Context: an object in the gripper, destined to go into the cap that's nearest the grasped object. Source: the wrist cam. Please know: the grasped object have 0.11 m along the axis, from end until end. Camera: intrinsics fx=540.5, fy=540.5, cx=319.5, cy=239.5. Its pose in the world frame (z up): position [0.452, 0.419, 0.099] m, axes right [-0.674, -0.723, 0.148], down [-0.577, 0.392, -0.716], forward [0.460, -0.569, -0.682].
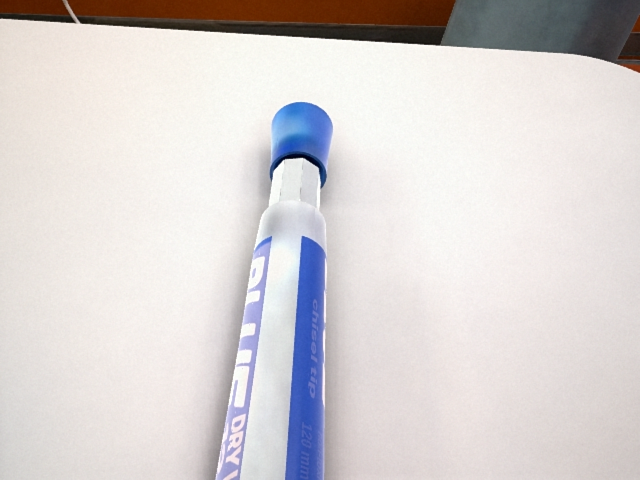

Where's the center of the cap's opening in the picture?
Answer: [298, 175]
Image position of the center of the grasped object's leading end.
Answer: [297, 176]
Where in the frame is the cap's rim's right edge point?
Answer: [324, 177]
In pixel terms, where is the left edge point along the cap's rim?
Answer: [272, 172]
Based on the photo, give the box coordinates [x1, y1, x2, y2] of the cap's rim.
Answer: [272, 153, 323, 195]
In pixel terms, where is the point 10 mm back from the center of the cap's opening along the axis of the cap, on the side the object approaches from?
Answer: [296, 198]
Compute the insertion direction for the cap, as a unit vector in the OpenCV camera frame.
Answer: [0.03, -0.69, 0.72]
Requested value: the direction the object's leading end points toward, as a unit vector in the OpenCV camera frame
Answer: [0.03, -0.70, 0.71]
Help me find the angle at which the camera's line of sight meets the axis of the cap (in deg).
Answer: 37 deg
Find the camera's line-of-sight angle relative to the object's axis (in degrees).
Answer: 38 deg
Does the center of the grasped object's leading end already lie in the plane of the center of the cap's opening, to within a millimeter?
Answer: no
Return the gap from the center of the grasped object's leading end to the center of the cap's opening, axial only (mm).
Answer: 2.9 mm
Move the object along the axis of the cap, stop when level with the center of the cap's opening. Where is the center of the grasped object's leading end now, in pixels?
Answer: [297, 170]
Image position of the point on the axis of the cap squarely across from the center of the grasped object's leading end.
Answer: [297, 181]
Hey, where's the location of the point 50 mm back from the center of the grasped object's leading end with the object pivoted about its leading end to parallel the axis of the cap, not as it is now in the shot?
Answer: [283, 326]
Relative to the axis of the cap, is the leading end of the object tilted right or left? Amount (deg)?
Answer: 0 deg
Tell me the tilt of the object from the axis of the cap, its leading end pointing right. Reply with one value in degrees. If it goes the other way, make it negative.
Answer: 0
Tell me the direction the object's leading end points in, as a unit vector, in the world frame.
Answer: [0.71, -0.70, 0.02]
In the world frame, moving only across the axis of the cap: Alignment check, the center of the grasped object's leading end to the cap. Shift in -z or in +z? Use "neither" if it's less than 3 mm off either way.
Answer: neither
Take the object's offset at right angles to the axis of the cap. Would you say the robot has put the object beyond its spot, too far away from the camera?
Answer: No
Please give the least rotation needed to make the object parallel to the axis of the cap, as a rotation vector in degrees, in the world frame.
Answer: [1, 1, 0]
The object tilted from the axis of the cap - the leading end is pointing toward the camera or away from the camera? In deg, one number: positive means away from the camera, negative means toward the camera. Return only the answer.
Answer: -1
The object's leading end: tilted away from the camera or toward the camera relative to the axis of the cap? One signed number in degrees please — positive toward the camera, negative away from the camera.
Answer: 1
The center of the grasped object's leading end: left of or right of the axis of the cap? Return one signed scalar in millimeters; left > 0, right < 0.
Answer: 0.2
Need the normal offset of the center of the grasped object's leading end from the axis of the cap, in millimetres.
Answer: 1.6 mm
